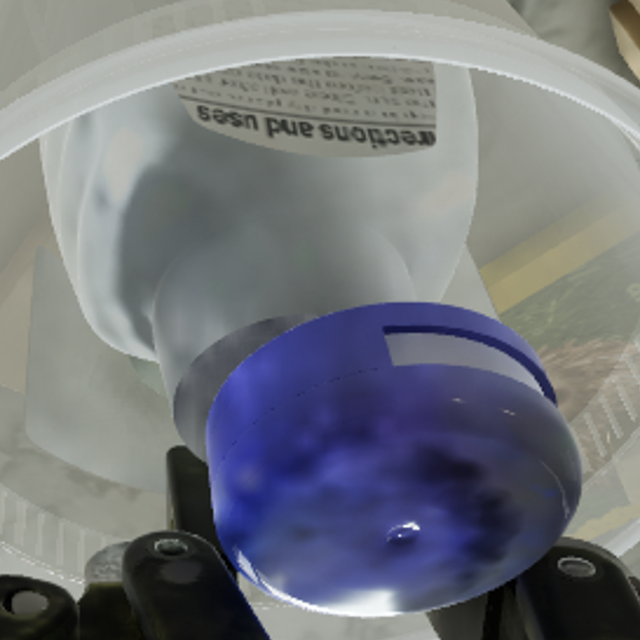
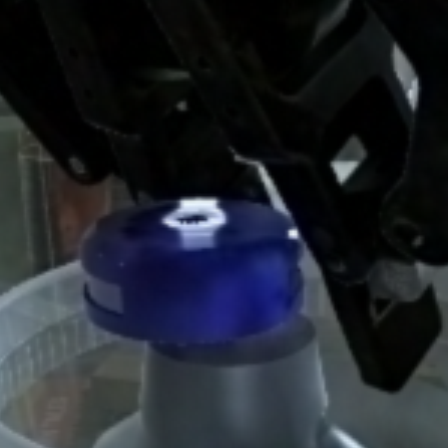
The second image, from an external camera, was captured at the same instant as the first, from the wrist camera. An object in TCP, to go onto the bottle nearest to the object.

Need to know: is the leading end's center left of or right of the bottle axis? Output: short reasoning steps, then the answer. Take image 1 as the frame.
Leading end at (374, 424), bottle at (298, 405)
Gap along the axis ≈ 3.4 mm
Pushed straight on, it lands at (368, 403)
Its miss has a component of 69.8 px right
Scale that way ≈ 8.39 px/mm
Offset = 69.8 / 8.39 = 8.3 mm
Answer: Right
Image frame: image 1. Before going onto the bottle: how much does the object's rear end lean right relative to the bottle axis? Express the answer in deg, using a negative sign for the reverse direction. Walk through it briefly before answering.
Leading end at (374, 424)
10 mm back along its center line: (391, 492)
If it were straight, that would be at (391, 491)
The difference has a component of 0.4 px right
At about 9.16 px/mm, that's 0.4 / 9.16 = 0.0 mm
Its rear end leans asin(0.0 / 10) = 0° that way
Answer: 0
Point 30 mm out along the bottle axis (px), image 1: (339, 628)
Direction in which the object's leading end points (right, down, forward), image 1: [-0.03, -0.68, 0.73]
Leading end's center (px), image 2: (193, 302)
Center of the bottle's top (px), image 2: (230, 330)
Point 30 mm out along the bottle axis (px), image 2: (224, 166)
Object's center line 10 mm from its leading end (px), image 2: (191, 250)
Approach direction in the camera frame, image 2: [0.04, 0.94, 0.35]
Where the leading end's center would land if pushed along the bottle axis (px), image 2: (194, 319)
